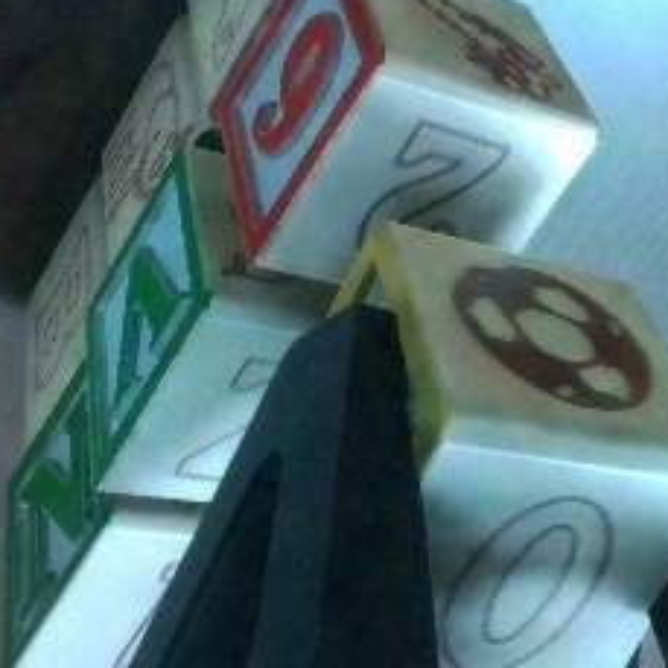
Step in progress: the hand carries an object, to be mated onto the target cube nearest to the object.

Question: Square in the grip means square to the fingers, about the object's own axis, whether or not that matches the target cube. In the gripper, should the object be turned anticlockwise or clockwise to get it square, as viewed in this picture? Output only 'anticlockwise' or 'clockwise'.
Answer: clockwise
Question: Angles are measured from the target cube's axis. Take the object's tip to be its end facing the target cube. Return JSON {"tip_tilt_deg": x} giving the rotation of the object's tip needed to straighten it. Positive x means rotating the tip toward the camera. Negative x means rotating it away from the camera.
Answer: {"tip_tilt_deg": 7}
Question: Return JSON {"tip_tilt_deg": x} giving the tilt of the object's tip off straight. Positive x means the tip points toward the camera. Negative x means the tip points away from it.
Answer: {"tip_tilt_deg": -7}
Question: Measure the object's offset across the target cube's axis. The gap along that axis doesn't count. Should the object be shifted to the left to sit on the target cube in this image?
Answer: No
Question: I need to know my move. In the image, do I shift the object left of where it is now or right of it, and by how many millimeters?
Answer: Right of it, 4.6 mm
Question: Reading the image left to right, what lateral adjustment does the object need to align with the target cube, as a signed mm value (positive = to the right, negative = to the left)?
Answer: +4.6 mm
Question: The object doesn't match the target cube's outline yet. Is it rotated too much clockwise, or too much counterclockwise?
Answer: It's rotated too much counterclockwise.
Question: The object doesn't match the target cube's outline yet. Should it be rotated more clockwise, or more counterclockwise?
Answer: It should be rotated more clockwise.
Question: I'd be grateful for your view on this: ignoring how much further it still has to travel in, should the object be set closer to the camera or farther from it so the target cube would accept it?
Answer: closer
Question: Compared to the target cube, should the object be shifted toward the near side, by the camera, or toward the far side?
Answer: Toward the near side, 11.6 mm.
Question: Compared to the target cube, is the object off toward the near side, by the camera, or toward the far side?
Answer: Toward the far side, 11.6 mm.
